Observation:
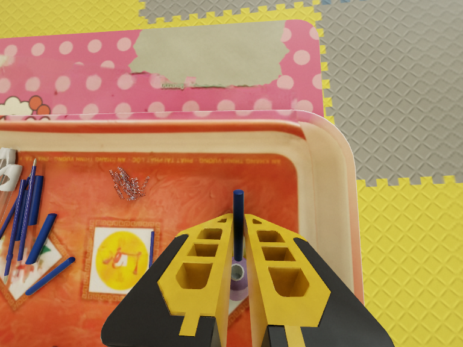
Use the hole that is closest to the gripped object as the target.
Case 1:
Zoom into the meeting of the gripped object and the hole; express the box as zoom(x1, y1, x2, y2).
zoom(180, 210, 280, 310)
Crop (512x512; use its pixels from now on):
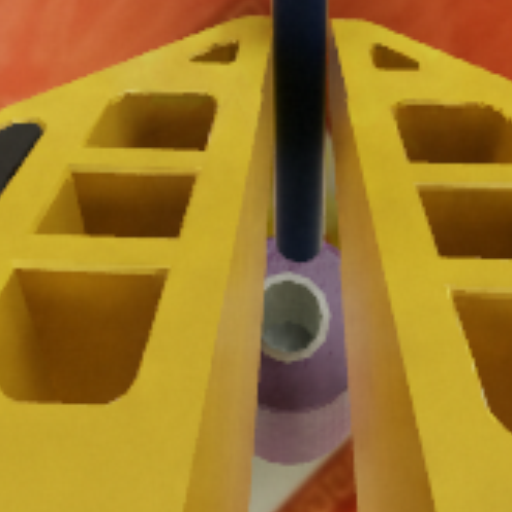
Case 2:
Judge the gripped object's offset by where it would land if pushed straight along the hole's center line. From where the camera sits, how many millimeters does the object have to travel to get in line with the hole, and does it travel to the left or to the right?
1.5 mm, to the left
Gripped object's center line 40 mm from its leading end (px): [299, 10]
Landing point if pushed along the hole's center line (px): [298, 297]
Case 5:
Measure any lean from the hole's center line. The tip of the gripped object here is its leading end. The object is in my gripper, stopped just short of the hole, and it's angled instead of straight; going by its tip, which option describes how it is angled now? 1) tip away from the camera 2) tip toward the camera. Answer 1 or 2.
2
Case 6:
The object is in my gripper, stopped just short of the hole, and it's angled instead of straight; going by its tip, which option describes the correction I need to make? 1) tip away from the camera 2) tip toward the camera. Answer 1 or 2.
1
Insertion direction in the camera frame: [0.01, 0.90, 0.43]
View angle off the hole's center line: 29°
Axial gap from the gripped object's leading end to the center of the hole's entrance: 13.3 mm
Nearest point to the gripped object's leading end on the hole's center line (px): [288, 259]
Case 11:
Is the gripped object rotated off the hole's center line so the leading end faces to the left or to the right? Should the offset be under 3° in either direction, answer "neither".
neither
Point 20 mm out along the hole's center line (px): [288, 228]
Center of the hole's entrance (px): [288, 315]
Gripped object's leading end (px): [299, 242]
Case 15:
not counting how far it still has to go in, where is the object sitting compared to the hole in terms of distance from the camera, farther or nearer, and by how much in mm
farther, 2.5 mm
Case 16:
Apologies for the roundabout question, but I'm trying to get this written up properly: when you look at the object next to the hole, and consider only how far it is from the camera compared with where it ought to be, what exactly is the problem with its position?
It's too far from the camera
